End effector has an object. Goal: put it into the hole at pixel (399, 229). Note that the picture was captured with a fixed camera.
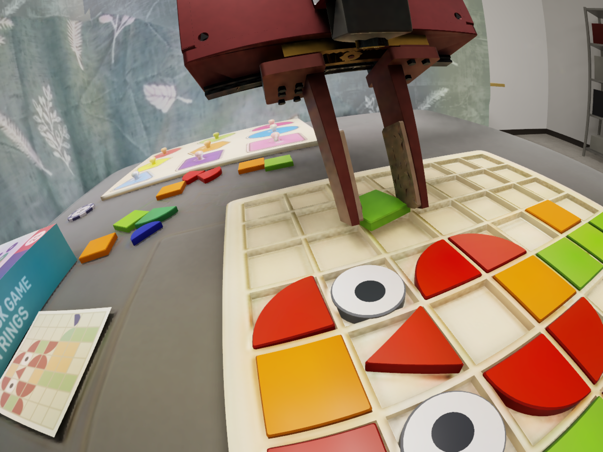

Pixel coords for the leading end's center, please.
[374, 212]
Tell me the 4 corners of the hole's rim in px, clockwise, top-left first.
[362, 222], [409, 210], [439, 236], [387, 252]
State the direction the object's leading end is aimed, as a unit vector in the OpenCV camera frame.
[0.18, 0.86, 0.48]
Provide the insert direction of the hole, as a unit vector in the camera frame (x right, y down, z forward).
[0.16, 0.86, 0.49]
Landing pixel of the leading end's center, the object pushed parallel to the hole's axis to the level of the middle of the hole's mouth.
[374, 215]
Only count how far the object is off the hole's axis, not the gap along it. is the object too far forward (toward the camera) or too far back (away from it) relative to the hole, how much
too far back, 13.8 mm
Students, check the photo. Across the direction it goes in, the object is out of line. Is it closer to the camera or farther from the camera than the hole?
Farther
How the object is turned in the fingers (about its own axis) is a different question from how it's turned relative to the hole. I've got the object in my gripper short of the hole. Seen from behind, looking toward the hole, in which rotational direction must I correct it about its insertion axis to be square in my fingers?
Clockwise
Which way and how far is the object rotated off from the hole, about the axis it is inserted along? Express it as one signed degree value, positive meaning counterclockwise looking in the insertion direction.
+16°
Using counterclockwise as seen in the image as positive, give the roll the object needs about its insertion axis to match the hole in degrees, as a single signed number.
-16
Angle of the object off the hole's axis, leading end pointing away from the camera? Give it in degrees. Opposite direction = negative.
0
